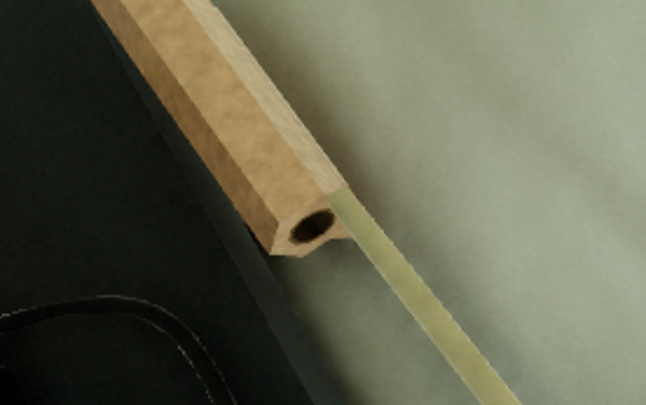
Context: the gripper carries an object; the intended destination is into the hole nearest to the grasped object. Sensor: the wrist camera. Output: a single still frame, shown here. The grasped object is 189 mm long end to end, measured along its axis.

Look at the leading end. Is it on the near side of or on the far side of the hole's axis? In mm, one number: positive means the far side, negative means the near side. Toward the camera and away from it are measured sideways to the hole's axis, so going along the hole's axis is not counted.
-4.9
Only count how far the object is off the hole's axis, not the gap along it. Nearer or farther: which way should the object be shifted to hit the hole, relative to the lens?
Farther
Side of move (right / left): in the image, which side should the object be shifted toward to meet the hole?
Left
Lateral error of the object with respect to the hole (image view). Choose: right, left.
Right
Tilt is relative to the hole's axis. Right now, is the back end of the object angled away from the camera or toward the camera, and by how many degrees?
Toward the camera, 6 degrees
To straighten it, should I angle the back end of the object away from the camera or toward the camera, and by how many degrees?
Away from the camera, 6 degrees
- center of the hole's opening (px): [312, 226]
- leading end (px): [338, 197]
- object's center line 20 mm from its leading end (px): [406, 284]
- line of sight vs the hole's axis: 63°
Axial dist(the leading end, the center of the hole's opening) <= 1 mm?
yes
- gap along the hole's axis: 0.7 mm
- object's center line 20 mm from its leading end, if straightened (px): [406, 290]
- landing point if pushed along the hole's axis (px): [336, 194]
